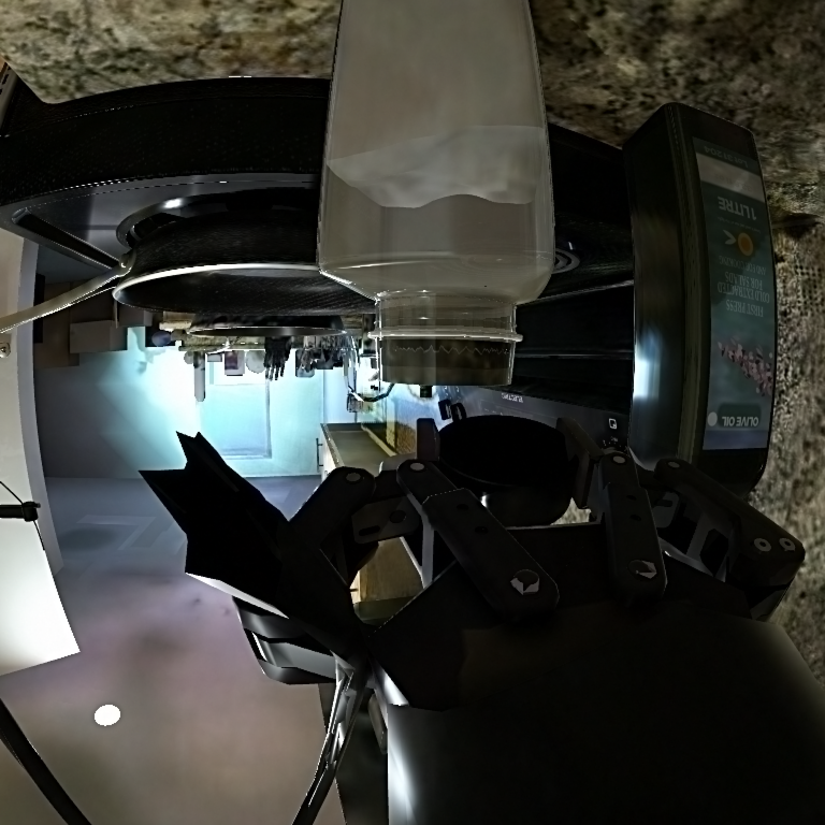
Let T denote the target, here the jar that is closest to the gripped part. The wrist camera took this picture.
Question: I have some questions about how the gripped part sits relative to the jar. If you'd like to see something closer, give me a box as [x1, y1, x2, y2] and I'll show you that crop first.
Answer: [330, 150, 820, 640]
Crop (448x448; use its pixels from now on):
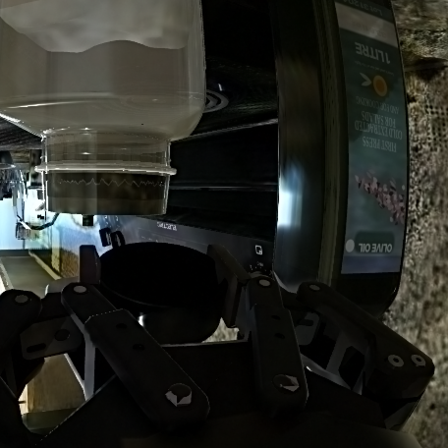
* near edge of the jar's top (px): [99, 215]
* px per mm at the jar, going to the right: 2.5
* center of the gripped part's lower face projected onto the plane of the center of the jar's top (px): [164, 213]
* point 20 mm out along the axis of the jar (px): [103, 260]
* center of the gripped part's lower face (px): [161, 269]

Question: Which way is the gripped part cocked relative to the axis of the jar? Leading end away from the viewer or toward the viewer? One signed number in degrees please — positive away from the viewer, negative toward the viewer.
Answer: -16

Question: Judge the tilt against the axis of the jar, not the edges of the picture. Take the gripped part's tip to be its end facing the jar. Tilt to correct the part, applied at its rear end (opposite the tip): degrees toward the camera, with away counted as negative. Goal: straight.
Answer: 16°
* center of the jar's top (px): [104, 211]

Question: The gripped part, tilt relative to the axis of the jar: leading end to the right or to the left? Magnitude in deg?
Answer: right, 2°

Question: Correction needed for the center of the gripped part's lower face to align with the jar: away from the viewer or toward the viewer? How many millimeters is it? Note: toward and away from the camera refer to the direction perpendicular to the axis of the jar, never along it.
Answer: Unclear from this view: probably between 9.0 mm toward and 8.0 mm away. I'd look again from closer, or from another side.
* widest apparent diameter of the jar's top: 123 px
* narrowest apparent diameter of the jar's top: 8 px

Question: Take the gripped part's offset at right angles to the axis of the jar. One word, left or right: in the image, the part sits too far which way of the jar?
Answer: right

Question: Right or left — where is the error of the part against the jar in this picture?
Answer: Right
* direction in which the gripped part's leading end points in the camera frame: [0.00, -0.91, -0.41]
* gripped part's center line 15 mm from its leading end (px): [157, 301]
